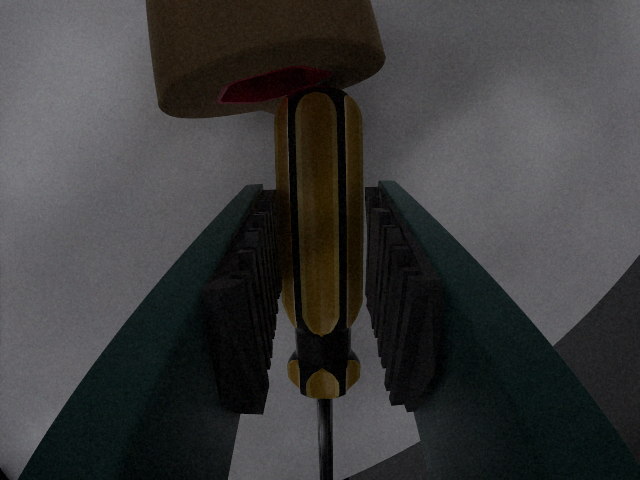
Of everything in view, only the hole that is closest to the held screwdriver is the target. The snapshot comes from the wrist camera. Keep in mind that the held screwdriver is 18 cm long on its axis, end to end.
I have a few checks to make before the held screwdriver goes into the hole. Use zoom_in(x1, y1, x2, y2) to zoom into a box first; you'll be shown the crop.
zoom_in(120, 10, 510, 400)
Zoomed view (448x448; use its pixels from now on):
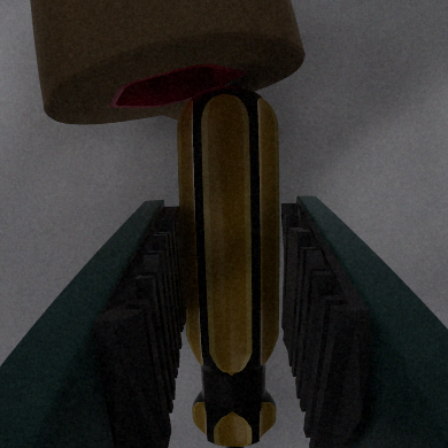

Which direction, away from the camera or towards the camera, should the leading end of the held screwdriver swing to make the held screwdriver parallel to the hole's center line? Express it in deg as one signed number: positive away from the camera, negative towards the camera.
-0.8

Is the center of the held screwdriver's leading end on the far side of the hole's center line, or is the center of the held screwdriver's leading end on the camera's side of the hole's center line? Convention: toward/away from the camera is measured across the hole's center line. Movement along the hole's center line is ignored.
Far side

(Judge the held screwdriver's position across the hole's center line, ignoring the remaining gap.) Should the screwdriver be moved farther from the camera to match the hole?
No

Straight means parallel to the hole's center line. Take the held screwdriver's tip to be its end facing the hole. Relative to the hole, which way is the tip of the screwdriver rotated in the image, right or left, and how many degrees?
Right, 10.3 degrees

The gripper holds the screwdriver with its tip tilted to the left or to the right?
The tip is tilted to the right.
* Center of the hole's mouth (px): (176, 88)
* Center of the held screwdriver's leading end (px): (226, 88)
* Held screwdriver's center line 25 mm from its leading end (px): (229, 207)
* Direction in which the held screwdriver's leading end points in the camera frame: [-0.02, -0.97, -0.22]

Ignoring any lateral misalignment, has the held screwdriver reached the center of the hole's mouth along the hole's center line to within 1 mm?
Yes
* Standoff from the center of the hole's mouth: 1 mm
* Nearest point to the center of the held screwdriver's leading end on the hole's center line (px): (176, 91)
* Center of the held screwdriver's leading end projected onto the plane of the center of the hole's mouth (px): (225, 85)
